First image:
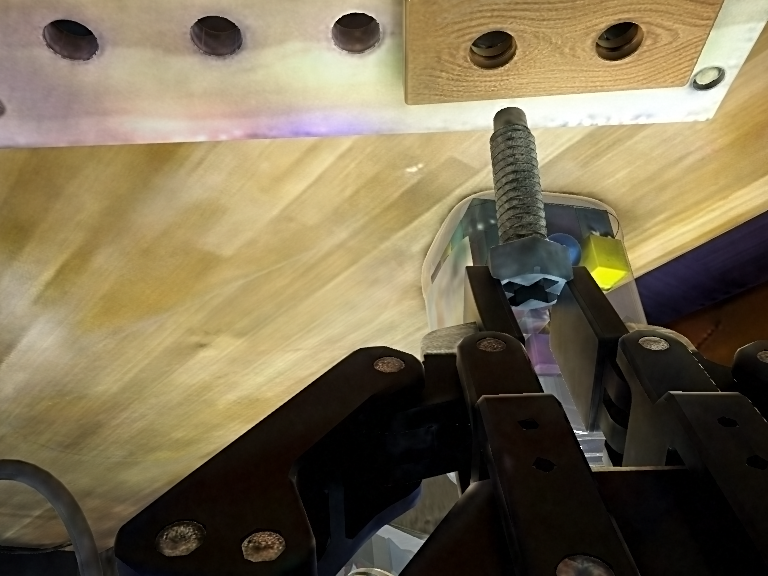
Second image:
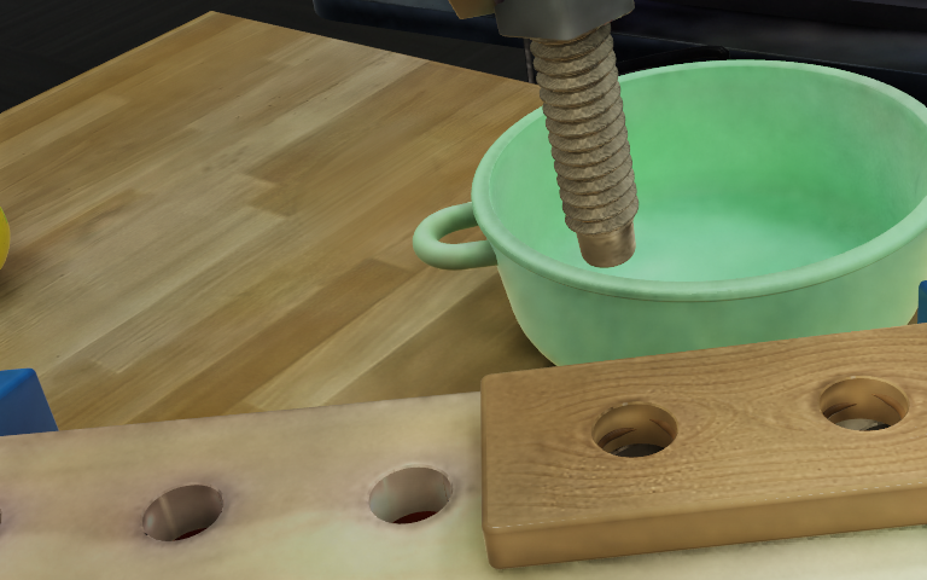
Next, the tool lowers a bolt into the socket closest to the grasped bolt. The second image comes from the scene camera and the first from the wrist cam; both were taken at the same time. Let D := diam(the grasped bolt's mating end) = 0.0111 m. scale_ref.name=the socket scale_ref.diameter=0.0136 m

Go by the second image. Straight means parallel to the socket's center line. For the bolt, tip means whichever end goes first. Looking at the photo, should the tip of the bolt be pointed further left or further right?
It should be pointed further left.
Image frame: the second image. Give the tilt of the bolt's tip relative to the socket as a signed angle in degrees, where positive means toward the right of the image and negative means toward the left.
+3°
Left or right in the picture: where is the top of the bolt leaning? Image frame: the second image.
Left
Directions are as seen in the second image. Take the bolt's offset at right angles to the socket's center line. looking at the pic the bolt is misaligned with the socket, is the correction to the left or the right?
to the right
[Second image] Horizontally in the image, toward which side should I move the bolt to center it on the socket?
The right.
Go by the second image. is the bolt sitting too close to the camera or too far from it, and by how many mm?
too far from the camera, 5.2 mm
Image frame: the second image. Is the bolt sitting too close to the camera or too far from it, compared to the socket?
Too far
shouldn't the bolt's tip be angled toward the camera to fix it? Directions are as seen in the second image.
yes
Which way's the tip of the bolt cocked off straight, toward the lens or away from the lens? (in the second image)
Away
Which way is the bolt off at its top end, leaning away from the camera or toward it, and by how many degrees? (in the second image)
Toward the camera, 4°
